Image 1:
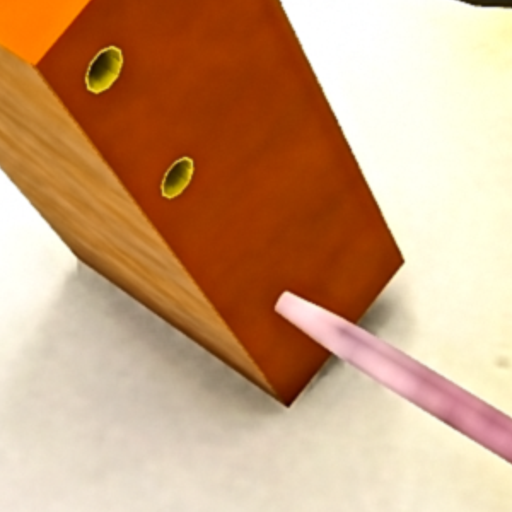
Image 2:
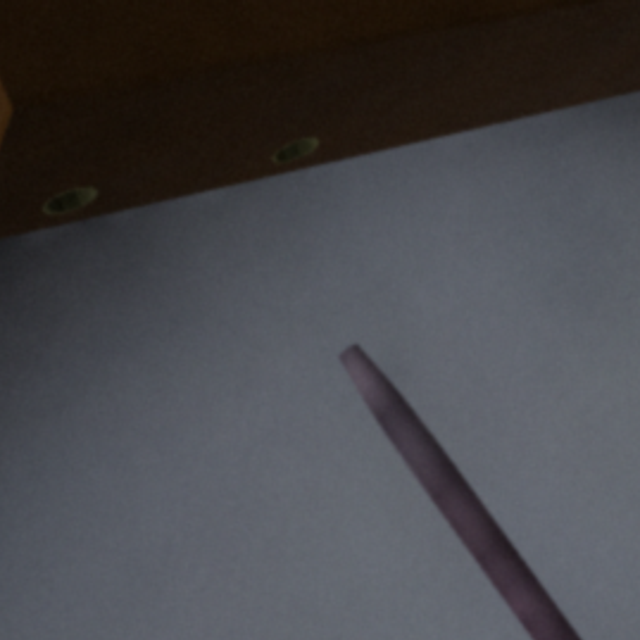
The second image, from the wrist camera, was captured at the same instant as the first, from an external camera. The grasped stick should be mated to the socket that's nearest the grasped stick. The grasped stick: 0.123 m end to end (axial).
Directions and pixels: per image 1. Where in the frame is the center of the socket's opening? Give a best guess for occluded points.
(177, 177)
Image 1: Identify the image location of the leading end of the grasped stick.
(281, 300)
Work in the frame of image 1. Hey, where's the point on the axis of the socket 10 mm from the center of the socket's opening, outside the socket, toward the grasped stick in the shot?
(238, 217)
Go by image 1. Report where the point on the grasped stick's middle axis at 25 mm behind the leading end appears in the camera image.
(469, 415)
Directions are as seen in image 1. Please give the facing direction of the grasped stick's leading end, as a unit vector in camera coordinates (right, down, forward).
[-0.81, -0.51, 0.29]
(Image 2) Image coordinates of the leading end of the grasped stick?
(348, 350)
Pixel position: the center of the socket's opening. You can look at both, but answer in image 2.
(295, 150)
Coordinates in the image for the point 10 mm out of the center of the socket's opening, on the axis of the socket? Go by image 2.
(332, 231)
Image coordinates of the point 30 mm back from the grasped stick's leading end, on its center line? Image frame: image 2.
(505, 569)
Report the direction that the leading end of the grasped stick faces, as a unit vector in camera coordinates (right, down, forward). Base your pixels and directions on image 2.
[-0.59, -0.81, 0.04]
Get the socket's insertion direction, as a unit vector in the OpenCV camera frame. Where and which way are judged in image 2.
[-0.43, -0.90, 0.08]
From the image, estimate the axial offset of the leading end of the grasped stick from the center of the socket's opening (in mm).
21.9 mm
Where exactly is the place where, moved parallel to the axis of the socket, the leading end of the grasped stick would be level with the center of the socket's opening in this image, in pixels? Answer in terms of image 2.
(268, 176)
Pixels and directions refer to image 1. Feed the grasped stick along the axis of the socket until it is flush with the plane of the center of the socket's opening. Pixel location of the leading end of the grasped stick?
(144, 208)
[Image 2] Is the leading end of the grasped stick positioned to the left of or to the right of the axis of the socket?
left
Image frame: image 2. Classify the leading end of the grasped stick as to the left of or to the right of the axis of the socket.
left
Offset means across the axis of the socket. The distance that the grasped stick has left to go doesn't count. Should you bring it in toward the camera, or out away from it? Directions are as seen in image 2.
In toward the camera
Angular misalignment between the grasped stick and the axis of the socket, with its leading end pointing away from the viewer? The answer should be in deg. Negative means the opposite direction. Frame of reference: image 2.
-1
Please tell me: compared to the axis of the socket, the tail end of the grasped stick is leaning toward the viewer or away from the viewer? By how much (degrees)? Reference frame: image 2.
away, 1°
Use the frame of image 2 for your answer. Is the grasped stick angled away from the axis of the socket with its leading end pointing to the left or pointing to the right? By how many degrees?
left, 11°
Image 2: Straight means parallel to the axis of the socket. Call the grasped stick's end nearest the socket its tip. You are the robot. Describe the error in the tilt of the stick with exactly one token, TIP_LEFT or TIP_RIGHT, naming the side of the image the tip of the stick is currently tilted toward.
TIP_LEFT
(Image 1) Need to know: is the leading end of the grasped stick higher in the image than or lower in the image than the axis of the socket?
lower
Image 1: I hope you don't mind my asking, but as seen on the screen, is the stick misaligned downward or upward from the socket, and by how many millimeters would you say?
Downward, 5.2 mm
